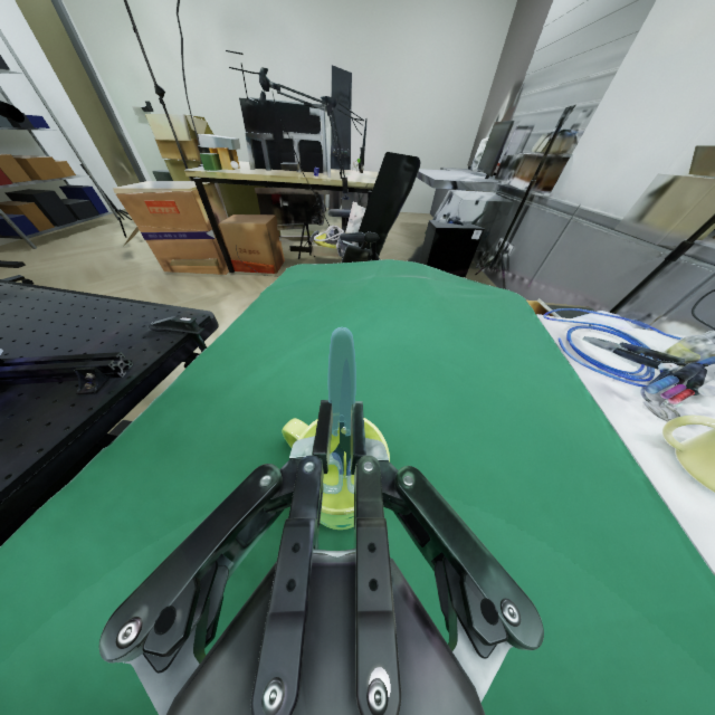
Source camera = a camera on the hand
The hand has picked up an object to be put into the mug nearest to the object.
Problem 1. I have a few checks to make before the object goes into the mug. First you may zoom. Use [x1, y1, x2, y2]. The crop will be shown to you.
[220, 380, 420, 580]
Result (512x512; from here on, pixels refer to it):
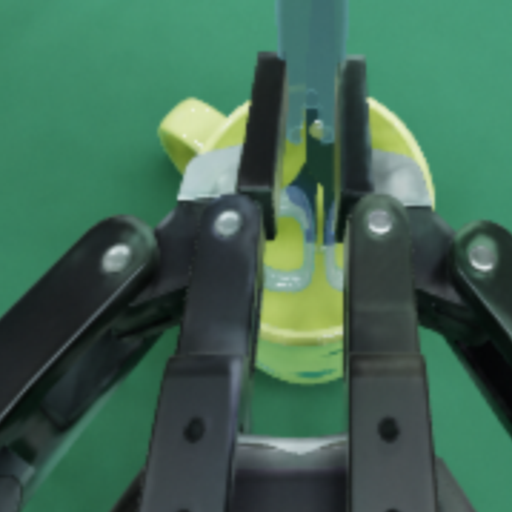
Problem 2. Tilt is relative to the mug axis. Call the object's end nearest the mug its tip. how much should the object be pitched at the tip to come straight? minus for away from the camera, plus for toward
+4°
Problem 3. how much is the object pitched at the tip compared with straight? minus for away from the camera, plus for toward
-4°
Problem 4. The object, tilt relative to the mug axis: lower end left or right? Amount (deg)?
0 degrees
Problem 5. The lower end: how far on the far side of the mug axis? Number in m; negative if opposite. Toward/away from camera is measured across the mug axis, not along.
0.0081
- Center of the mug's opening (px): (310, 192)
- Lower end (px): (311, 135)
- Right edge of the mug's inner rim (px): (425, 186)
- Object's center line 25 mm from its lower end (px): (311, 101)
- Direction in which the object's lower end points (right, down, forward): [-0.06, 0.65, 0.76]
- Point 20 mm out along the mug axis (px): (310, 168)
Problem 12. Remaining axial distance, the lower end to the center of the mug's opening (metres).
Hard to tell at this size: about 0.0140 to 0.0360 m. A closer look would settle it.
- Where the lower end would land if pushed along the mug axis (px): (312, 168)
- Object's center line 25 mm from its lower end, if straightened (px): (311, 95)
